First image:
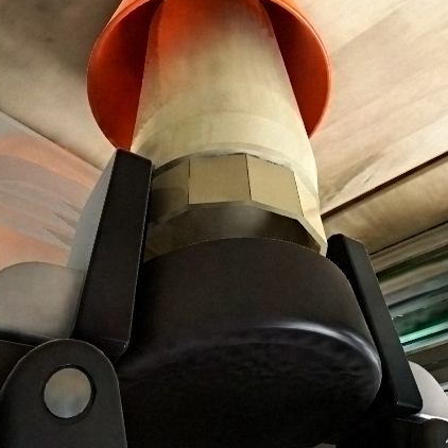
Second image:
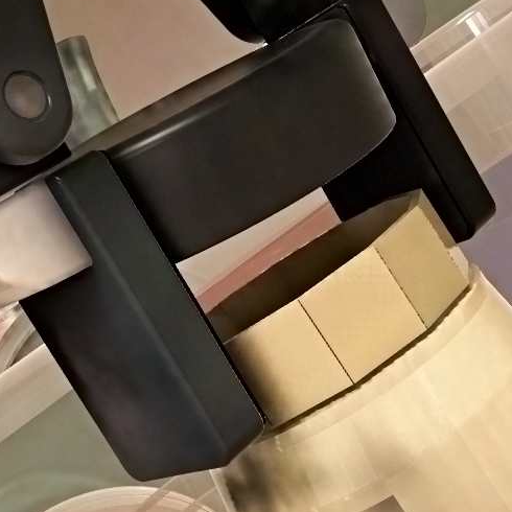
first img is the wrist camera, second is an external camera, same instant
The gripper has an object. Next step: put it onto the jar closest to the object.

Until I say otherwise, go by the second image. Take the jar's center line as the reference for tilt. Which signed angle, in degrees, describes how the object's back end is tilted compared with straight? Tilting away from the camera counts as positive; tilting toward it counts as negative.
-4.8°
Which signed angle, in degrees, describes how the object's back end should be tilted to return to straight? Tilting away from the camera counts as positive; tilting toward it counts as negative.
+4.8°
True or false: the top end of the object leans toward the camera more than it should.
True
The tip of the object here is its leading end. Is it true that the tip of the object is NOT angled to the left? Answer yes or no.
no
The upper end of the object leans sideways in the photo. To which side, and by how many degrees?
Right, 5.4°
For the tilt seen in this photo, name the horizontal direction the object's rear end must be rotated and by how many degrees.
Left, 5.4°
